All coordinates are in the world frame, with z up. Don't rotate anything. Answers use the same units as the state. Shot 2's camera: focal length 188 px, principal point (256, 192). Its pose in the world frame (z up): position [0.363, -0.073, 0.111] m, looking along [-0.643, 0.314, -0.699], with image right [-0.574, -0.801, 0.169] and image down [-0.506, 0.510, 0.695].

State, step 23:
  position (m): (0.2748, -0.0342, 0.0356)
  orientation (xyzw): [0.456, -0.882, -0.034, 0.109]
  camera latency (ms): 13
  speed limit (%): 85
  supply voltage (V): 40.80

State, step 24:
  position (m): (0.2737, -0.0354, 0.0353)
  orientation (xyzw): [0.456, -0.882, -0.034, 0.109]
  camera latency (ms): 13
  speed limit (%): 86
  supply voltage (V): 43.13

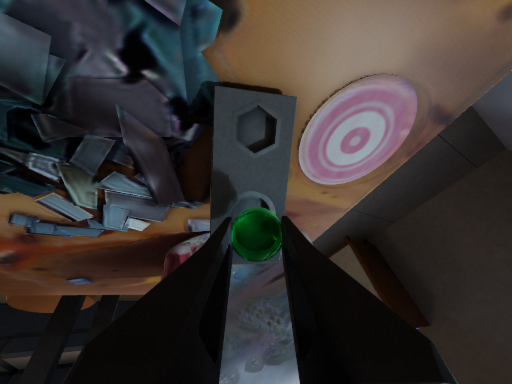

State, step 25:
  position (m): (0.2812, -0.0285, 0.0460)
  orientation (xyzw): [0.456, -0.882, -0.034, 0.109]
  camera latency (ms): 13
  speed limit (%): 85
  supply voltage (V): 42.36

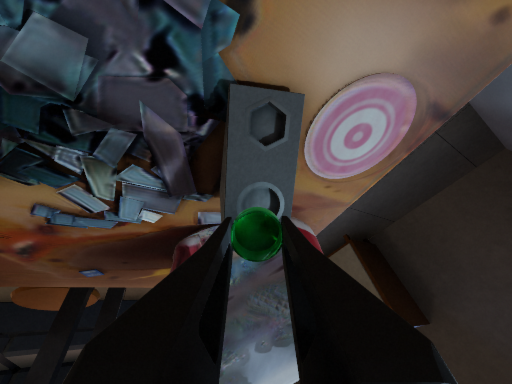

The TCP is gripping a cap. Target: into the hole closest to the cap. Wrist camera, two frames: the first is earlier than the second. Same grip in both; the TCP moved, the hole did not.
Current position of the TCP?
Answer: (0.2812, -0.0285, 0.0460)

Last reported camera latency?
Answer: 13 ms
